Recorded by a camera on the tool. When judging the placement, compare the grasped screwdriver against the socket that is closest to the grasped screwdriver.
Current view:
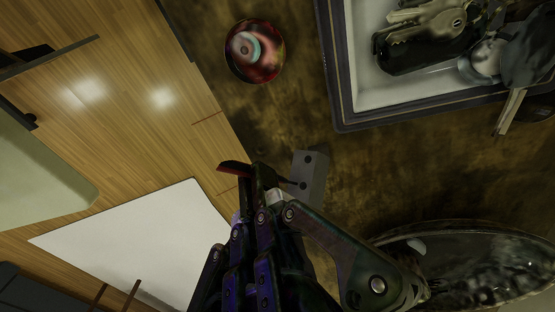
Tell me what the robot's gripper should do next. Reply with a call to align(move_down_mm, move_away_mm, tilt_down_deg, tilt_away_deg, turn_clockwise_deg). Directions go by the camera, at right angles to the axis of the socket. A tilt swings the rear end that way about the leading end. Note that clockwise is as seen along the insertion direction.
align(0.6, -7.0, 1, 0, 0)

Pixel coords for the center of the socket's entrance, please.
(303, 185)

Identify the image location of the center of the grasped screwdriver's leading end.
(296, 183)

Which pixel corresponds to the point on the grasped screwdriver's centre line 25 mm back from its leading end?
(280, 180)

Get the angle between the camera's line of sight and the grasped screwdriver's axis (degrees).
32 deg

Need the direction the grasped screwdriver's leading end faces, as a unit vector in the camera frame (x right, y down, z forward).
[0.58, 0.22, 0.78]

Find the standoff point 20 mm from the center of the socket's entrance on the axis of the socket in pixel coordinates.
(290, 183)

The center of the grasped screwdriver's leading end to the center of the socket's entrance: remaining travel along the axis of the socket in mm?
0 mm

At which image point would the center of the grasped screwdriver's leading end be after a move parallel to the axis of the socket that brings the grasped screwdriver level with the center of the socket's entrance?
(296, 183)

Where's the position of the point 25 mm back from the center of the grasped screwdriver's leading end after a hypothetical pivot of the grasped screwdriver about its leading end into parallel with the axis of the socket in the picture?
(280, 180)
